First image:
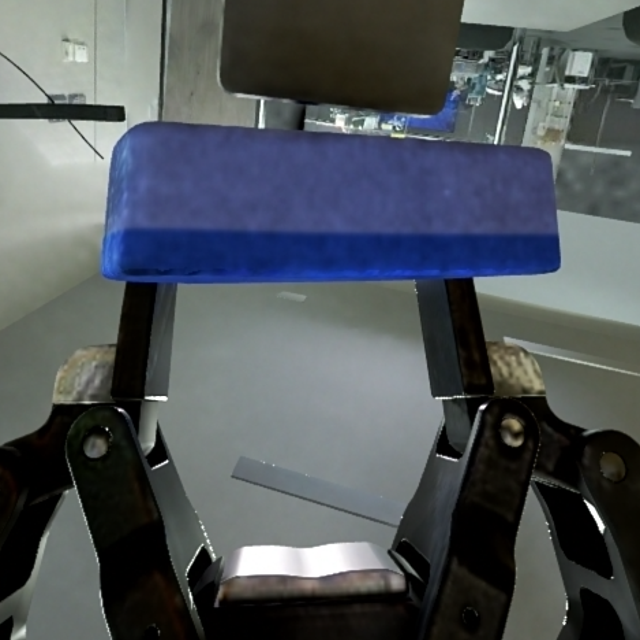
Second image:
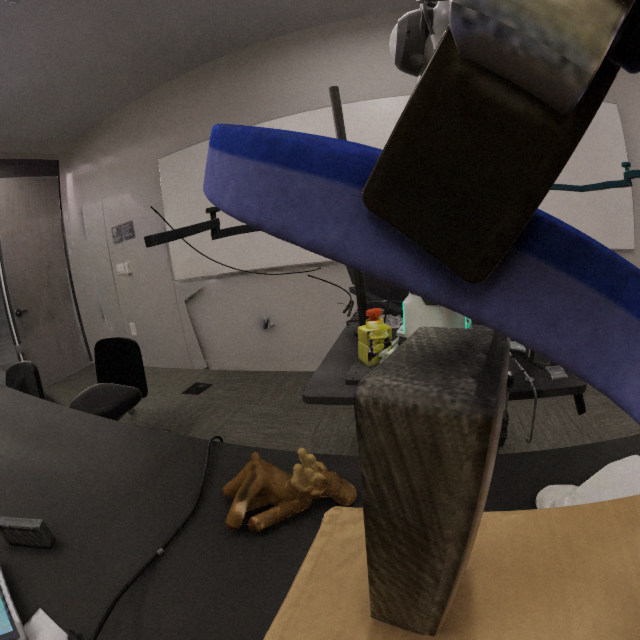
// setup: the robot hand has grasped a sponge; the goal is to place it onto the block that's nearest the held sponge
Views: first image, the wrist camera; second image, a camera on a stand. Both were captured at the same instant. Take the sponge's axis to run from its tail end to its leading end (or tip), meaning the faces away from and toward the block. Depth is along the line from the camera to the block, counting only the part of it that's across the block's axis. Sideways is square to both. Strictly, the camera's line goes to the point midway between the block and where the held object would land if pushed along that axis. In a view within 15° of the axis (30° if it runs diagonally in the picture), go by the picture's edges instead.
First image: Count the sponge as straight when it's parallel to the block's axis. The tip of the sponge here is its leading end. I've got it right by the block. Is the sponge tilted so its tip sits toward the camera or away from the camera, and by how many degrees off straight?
Tip away from the camera, 26°

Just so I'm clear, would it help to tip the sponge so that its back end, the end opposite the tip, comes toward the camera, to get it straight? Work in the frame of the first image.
No

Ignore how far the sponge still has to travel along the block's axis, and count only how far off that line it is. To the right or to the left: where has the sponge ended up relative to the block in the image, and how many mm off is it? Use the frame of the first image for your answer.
To the left, 2 mm

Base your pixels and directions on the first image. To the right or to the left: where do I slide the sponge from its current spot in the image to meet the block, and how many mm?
To the right, 2 mm

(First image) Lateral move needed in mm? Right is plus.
2 mm

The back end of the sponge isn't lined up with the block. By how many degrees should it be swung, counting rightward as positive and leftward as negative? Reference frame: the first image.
-7°

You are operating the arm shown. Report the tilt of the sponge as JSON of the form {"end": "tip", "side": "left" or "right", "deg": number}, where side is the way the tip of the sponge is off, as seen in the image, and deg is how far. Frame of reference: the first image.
{"end": "tip", "side": "left", "deg": 7}

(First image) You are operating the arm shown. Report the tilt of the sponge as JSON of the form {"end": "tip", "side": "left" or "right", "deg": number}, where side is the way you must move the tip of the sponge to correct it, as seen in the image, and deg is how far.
{"end": "tip", "side": "right", "deg": 7}
